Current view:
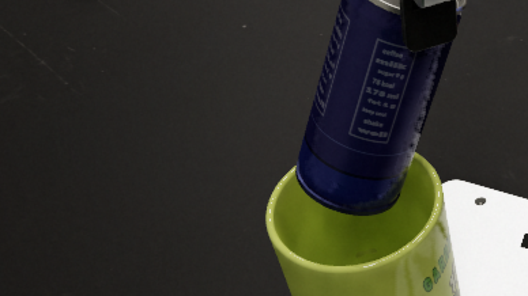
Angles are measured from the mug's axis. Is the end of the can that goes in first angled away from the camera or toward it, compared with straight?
toward
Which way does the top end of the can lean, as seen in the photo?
Right
